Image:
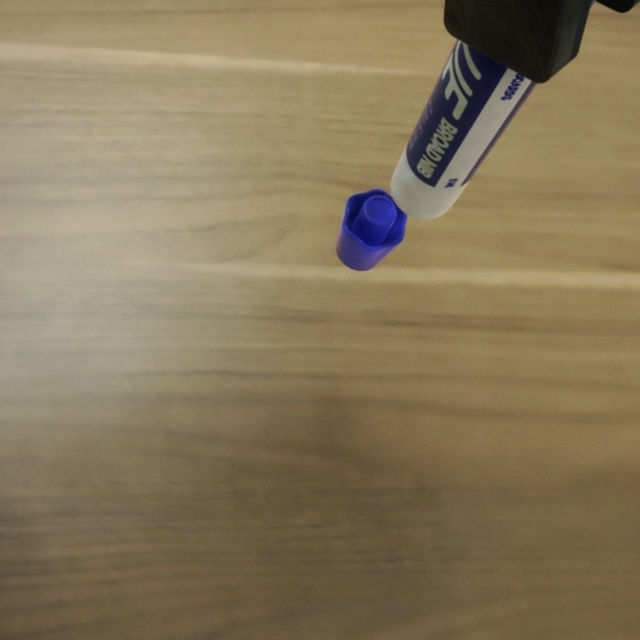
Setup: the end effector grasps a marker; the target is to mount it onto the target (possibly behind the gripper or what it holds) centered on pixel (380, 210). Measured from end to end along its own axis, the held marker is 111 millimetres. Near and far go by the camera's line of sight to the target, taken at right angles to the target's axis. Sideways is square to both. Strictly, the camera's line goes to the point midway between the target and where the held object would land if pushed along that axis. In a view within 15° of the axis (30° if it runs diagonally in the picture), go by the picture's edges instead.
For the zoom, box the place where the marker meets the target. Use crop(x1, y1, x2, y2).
crop(290, 100, 490, 300)
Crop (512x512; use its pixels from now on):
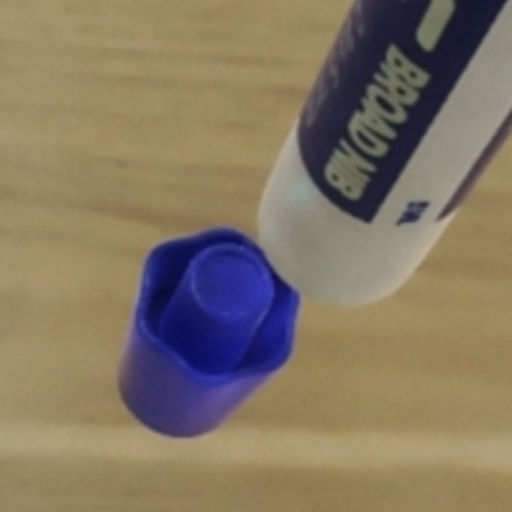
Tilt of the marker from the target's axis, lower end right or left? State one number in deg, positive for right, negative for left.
1
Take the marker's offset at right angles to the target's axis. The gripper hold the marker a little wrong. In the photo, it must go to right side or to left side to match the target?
Left side
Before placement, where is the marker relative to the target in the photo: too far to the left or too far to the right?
It's too far to the right.
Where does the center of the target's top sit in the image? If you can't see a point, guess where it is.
(230, 282)
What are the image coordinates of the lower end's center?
(338, 230)
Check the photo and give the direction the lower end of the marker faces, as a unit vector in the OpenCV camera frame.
[-0.14, 0.29, 0.95]
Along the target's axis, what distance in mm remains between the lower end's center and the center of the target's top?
18.6 mm
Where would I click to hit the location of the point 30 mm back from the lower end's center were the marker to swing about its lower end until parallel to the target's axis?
(438, 73)
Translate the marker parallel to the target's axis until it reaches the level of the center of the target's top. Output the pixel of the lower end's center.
(290, 306)
